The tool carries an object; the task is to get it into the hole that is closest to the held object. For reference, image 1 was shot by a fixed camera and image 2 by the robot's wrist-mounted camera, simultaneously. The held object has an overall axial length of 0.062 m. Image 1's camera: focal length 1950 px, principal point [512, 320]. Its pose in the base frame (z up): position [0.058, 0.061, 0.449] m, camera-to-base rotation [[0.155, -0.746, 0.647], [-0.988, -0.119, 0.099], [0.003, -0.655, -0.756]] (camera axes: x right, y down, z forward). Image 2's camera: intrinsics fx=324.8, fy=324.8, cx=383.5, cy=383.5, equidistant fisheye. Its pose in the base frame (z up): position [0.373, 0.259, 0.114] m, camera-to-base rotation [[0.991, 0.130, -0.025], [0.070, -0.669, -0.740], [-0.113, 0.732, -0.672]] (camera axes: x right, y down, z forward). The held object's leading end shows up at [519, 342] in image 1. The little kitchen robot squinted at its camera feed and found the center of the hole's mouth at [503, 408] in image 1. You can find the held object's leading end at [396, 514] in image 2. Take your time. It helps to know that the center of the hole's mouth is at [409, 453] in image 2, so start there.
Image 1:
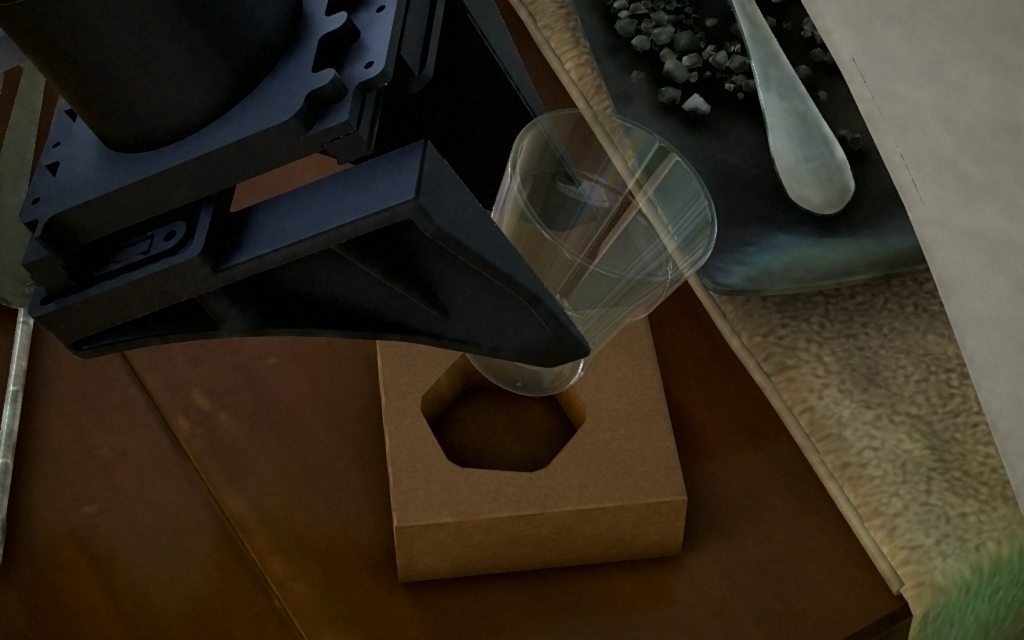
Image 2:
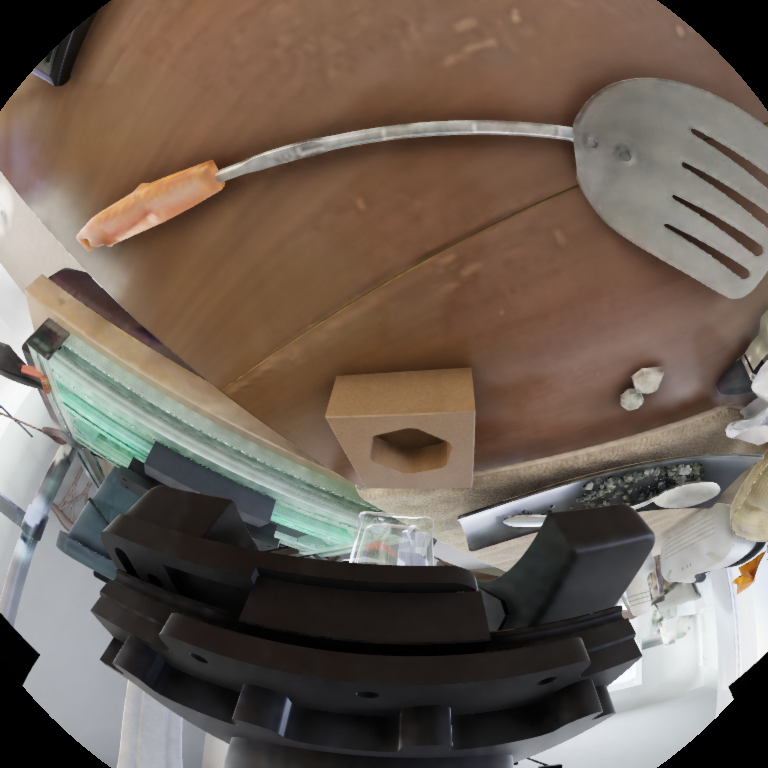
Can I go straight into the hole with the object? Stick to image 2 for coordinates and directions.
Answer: No. Tilt the object's back end 22° toward the viewer, pivoting on its leading end. Shift the object 3.5 mm to the right and 4.4 mm toward the viewer. Then guide it straight in.
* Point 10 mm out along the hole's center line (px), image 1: [503, 386]
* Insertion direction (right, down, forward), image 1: [0.00, 0.65, 0.76]
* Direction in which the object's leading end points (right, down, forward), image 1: [-0.37, 0.59, 0.72]
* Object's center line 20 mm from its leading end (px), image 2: [392, 554]
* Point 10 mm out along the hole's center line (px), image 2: [408, 470]
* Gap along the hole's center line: 32.8 mm
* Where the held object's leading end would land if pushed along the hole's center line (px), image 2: [402, 457]
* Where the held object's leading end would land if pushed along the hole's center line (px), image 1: [518, 419]
